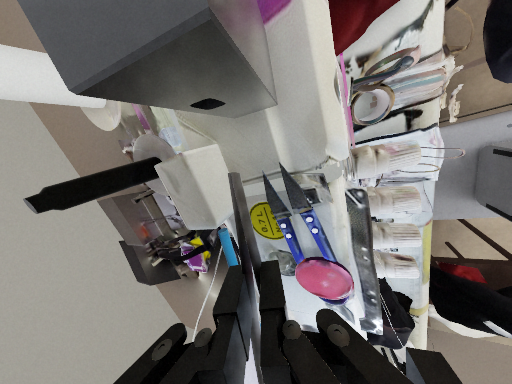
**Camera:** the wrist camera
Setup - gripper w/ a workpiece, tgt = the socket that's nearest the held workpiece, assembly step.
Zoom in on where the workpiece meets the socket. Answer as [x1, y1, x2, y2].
[110, 60, 310, 260]
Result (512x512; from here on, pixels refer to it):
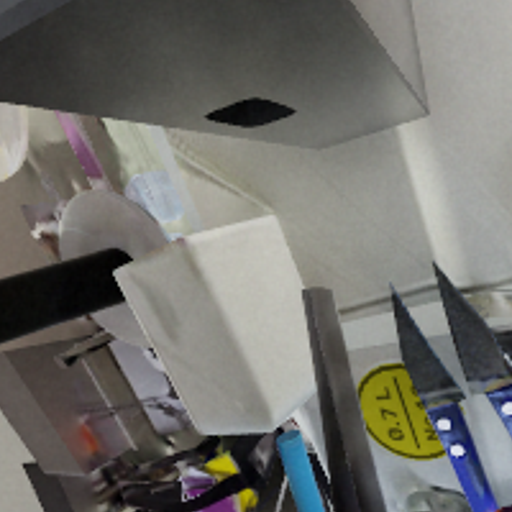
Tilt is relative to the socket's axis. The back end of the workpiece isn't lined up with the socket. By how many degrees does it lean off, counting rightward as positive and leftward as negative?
-6°
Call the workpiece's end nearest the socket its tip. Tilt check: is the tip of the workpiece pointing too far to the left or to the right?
right
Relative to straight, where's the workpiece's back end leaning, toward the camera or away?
It's leaning toward the camera.
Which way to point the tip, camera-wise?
Toward the camera.
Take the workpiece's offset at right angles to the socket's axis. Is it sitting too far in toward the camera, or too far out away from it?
Too far out away from it
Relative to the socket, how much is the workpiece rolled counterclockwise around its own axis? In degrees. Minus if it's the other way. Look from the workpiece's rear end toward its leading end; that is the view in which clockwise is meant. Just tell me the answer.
-1
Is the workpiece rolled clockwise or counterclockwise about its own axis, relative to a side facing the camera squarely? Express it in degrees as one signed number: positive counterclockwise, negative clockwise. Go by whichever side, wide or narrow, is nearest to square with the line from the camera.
24
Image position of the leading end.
(317, 289)
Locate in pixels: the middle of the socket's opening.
(253, 114)
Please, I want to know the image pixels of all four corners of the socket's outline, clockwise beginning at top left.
(196, 117), (255, 95), (301, 111), (252, 129)
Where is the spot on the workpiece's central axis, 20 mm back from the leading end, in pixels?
(342, 415)
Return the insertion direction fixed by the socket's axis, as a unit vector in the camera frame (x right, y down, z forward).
[-0.24, -0.91, -0.33]
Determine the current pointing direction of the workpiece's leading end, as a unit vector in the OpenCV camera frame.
[-0.19, -0.98, -0.02]
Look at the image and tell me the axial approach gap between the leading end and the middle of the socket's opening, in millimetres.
25
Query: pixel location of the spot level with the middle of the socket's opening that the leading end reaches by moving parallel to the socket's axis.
(266, 115)
